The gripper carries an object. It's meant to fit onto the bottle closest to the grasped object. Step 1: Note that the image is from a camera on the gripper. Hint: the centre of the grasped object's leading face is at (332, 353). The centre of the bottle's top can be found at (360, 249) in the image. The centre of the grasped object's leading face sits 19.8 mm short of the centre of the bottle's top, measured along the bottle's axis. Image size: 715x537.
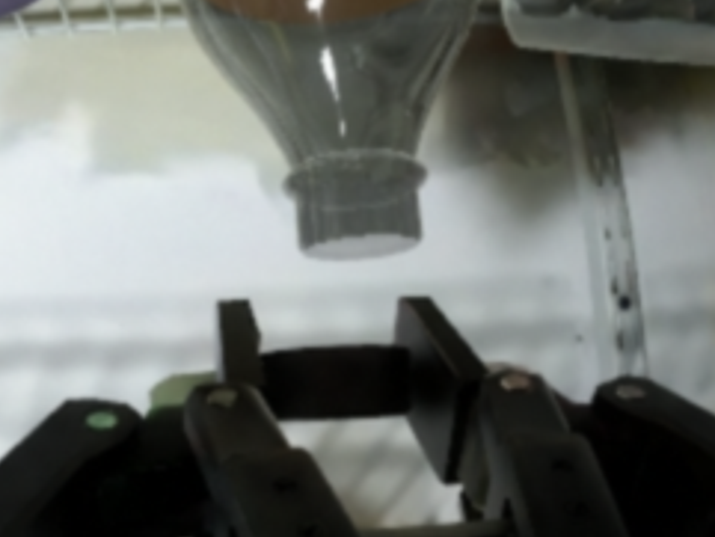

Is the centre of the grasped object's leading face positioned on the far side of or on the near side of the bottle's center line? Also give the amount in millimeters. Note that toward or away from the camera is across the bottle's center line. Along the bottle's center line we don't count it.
Hard to tell from this view: somewhere between 7.0 mm to the near side and 5.0 mm to the far side. A closer look or another angle would help.
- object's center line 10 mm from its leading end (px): (334, 404)
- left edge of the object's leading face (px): (255, 357)
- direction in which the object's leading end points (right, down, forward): [-0.01, -0.97, 0.25]
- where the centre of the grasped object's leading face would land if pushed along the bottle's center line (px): (326, 253)
